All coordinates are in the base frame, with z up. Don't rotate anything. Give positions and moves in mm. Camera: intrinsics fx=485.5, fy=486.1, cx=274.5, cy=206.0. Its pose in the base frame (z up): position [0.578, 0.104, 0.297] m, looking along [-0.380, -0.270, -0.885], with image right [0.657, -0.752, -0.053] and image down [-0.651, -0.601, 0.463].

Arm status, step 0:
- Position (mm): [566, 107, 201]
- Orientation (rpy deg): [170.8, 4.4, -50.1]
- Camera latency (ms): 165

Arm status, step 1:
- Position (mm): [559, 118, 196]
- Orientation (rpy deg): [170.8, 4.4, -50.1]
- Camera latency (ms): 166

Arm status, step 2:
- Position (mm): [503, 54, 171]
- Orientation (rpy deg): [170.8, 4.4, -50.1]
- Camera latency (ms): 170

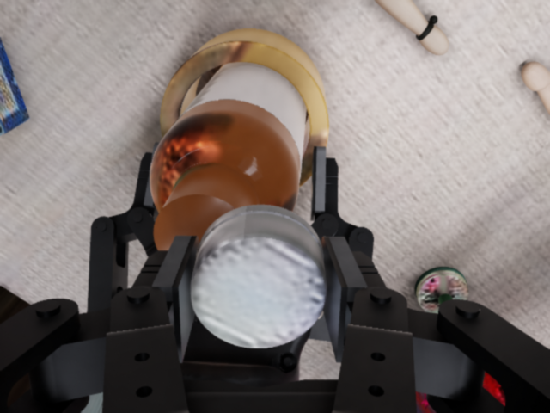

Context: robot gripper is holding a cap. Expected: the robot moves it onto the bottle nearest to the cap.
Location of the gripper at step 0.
[566, 107, 201]
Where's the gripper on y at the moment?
54
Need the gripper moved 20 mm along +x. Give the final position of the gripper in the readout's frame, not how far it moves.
[523, 54, 171]
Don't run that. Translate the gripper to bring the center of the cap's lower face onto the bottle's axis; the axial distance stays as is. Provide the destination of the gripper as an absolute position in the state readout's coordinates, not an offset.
[490, 70, 171]
